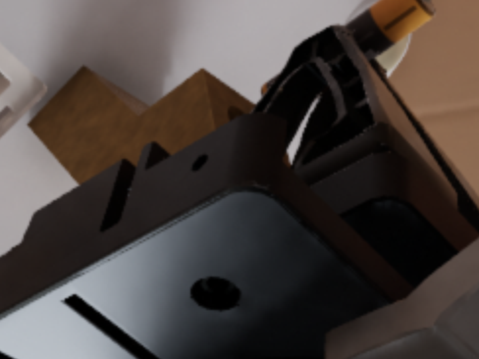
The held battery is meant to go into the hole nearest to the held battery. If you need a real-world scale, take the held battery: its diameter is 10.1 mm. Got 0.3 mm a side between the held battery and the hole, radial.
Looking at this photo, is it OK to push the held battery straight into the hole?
Not yet. Move the held battery 2.9 mm closer to the camera. Then slide it straight in.
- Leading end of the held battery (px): [273, 103]
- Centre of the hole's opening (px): [243, 124]
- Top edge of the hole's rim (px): [229, 106]
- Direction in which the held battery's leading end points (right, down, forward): [-0.76, 0.57, 0.30]
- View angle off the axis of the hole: 67 degrees
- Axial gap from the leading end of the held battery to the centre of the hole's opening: 8.1 mm
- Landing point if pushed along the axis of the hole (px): [247, 122]
